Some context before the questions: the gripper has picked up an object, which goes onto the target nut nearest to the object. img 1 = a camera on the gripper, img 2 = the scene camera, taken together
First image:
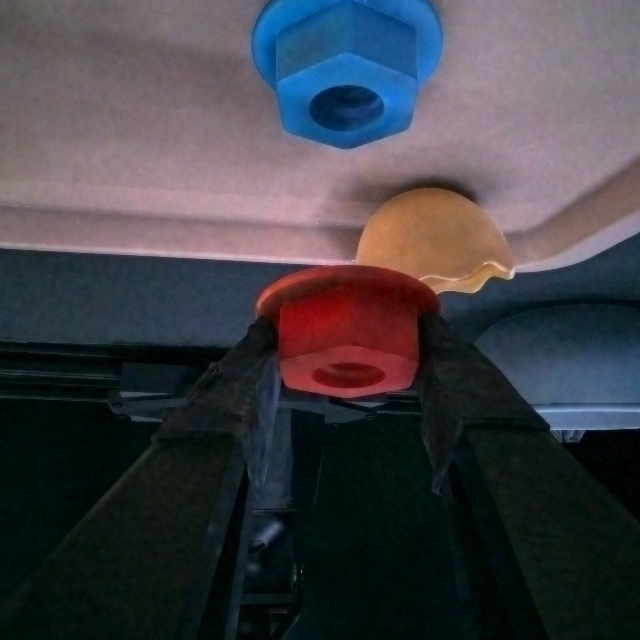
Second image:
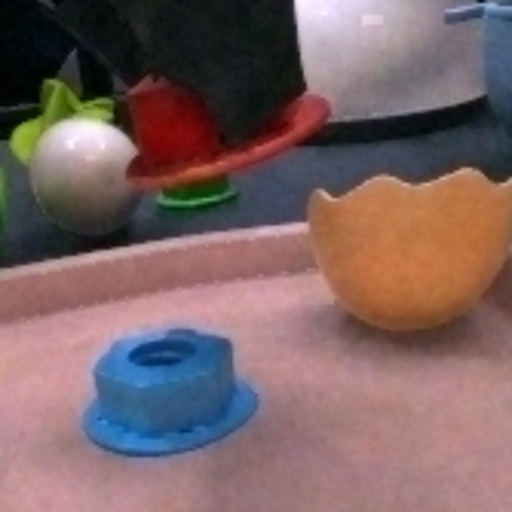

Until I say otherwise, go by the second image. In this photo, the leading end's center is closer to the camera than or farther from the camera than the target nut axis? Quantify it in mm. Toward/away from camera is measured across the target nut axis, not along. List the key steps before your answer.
The second image: leading end at [226, 148], target nut at [162, 352]
The first image: leading end at [347, 310], target nut at [346, 110]
Let g be the gap along the axis, d the offset away from the second image's camera, and s the offset to the right in the second image
s ≈ 14.7 mm
In the second image it looks 31.2 mm out along the axis: 0.93 g + 0.37 d - 0.02 s = 31.2
In the first image it looks 0.2 mm across the axis (right is positive): 0.97 d - 0.25 s = 0.2
Solving: g = 32.3 mm, d = 4.0 mm
Answer: Farther, 4.0 mm
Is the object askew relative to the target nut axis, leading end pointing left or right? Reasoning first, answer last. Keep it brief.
Leading end at [226, 148]
10 mm back along its center line: [210, 82]
If it were straight, that would be at [221, 79]
The difference has a component of 12.2 px left
At about 6.41 px/mm, that's 12.2 / 6.41 = 1.9 mm
Its tail end leans asin(1.9 / 10) = 11° that way, so its leading end points right
Answer: Right
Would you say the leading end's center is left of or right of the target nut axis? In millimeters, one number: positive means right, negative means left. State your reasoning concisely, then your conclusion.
Leading end at [226, 148], target nut at [162, 352]
Gap along the axis ≈ 32.4 mm
Pushed straight on, it lands at [240, 335]
Its miss has a component of 78.9 px right
Scale that way ≈ 5.38 px/mm
Offset = 78.9 / 5.38 = 14.7 mm
Answer: +14.7
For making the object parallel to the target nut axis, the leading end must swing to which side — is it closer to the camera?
Yes
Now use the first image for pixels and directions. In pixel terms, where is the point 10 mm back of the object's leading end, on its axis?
[347, 359]
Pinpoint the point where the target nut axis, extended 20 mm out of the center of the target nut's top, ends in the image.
[346, 214]
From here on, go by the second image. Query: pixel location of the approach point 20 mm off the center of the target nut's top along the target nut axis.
[147, 242]
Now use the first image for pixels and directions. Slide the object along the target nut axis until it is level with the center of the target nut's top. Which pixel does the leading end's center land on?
[347, 156]
